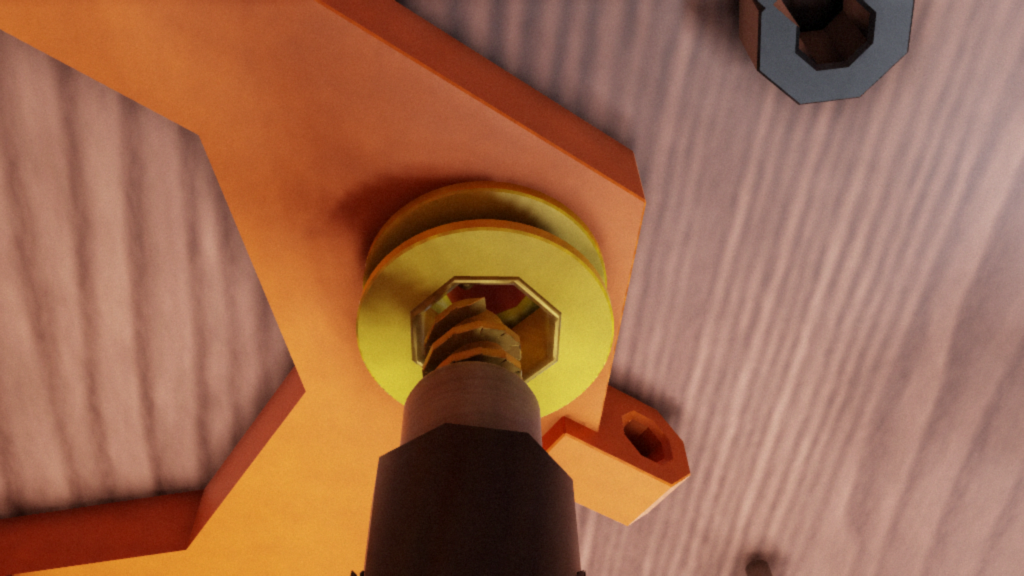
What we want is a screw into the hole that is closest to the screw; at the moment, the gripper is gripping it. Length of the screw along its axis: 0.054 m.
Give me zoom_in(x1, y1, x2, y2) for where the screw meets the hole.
zoom_in(240, 176, 640, 576)
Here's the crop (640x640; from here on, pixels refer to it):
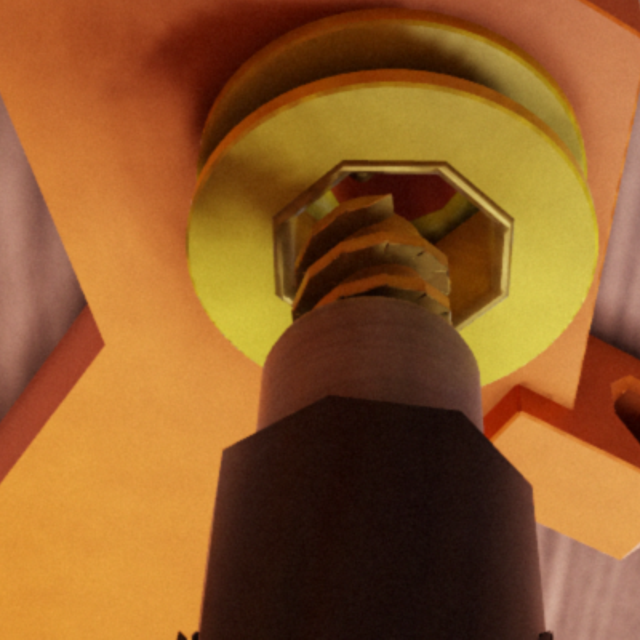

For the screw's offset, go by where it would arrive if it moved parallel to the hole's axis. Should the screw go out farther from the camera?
Yes

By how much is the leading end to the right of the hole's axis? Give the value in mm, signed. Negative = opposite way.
-2

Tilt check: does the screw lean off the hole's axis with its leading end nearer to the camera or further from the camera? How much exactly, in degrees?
0°

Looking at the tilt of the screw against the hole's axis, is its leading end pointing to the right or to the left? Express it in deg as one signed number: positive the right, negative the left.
0
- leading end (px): (373, 246)
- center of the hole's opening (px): (392, 260)
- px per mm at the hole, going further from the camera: 9.4
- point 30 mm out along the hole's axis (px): (394, 544)
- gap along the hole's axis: 1 mm
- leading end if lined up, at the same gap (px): (392, 265)
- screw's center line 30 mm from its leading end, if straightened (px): (371, 533)
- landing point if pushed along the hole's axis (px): (373, 241)
